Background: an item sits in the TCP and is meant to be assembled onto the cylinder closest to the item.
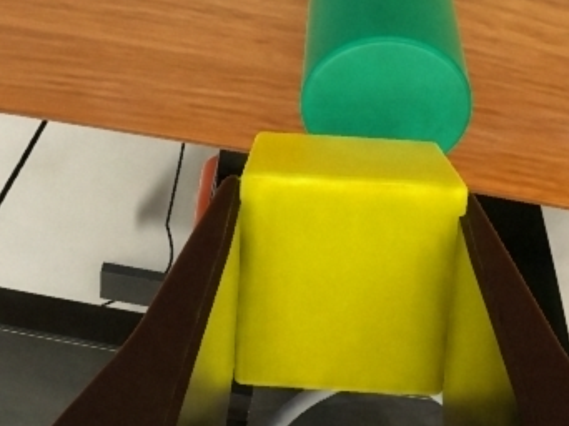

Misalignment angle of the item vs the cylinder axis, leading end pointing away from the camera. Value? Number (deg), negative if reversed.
27

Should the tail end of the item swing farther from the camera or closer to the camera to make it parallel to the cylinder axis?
Farther

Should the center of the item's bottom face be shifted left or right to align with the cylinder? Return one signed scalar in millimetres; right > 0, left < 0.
7.6

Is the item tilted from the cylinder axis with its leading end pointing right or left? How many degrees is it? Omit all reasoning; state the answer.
2° left

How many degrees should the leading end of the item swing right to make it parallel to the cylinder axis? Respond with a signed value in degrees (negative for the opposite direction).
2

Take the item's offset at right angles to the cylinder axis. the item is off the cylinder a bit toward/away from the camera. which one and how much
away, 9.5 mm

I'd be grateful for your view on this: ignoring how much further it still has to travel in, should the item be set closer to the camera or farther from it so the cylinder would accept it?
closer
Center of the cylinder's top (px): (386, 111)
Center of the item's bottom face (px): (341, 226)
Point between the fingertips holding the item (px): (340, 195)
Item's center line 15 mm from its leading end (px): (342, 257)
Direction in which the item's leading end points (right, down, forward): [0.03, -0.29, 0.96]
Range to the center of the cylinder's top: 14.5 cm
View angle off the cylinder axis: 37°
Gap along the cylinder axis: 18.1 mm
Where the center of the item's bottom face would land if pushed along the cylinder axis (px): (343, 154)
